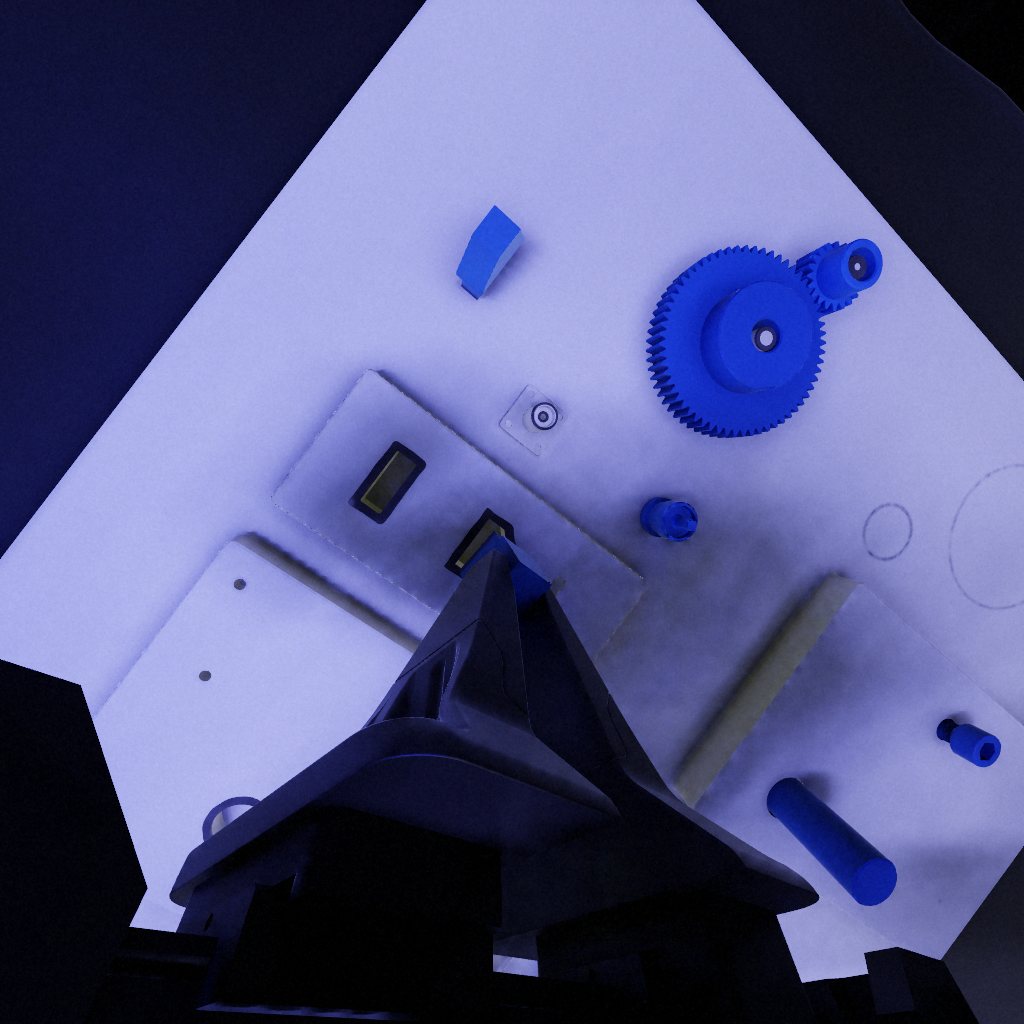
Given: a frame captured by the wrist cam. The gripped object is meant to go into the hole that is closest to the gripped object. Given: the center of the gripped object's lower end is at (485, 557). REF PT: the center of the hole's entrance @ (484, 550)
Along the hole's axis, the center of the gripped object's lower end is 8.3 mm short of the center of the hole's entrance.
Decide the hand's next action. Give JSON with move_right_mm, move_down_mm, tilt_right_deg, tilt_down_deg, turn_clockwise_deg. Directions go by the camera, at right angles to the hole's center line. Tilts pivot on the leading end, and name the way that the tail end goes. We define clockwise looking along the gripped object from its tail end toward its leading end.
{"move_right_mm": 0.4, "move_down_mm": -0.6, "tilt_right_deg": -7, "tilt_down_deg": -14, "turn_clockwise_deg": 0}
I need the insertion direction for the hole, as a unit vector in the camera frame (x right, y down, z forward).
[-0.17, -0.11, 0.98]
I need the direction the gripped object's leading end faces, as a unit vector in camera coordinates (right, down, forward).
[-0.28, -0.35, 0.89]
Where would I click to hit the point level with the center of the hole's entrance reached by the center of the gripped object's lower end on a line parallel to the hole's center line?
(483, 552)
